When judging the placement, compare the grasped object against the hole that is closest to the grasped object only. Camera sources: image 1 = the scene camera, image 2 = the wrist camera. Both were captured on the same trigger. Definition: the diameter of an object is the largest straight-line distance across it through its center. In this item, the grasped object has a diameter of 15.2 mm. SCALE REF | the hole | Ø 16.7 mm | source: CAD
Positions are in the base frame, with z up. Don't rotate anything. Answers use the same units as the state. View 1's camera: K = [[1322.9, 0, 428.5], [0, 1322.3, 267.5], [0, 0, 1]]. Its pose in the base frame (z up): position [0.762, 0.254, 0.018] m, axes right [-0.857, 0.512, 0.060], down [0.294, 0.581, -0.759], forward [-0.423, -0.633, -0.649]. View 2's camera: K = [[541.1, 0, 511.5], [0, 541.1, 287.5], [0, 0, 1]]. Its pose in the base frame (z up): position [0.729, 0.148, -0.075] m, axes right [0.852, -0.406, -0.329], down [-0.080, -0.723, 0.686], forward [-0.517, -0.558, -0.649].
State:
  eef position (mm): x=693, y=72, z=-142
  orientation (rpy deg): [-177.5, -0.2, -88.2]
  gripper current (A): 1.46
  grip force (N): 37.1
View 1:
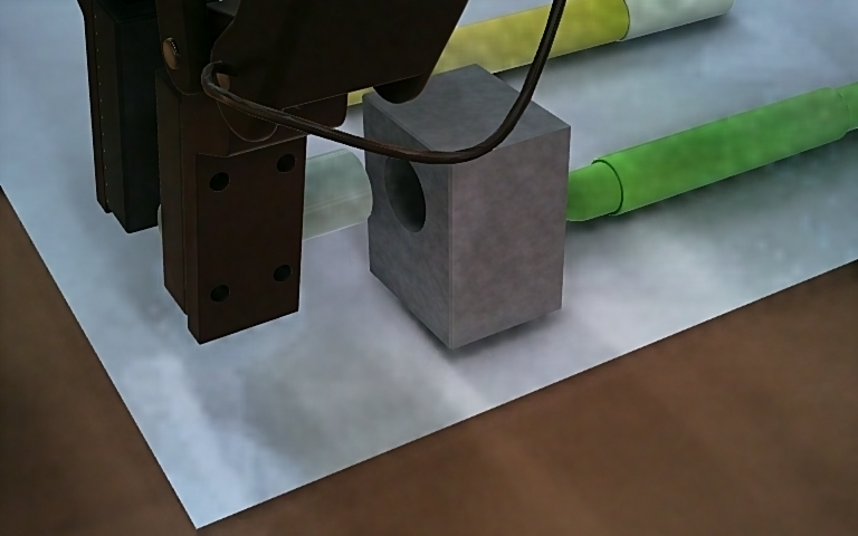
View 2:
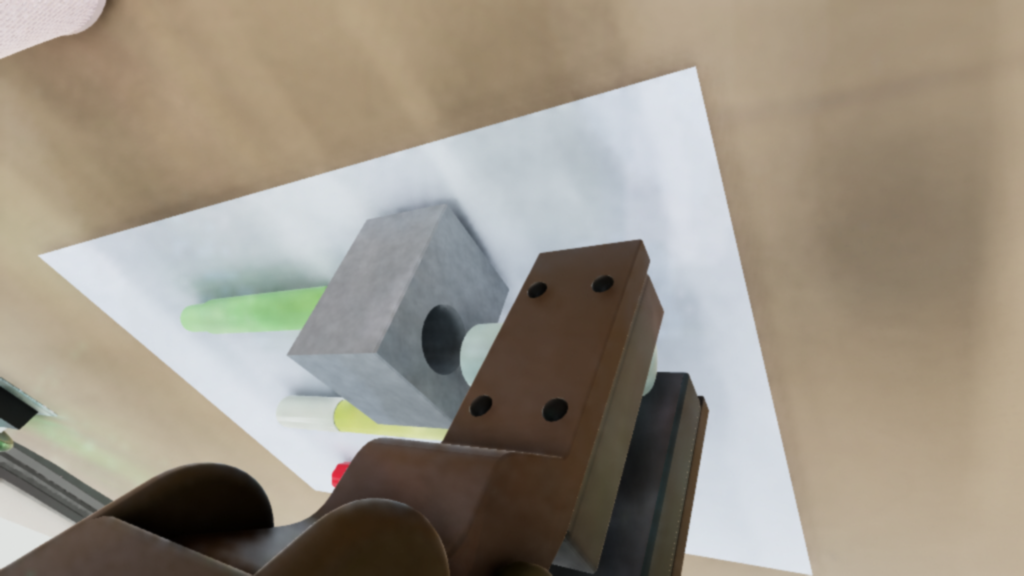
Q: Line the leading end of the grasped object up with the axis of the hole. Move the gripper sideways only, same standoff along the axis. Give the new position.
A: x=693, y=75, z=-145
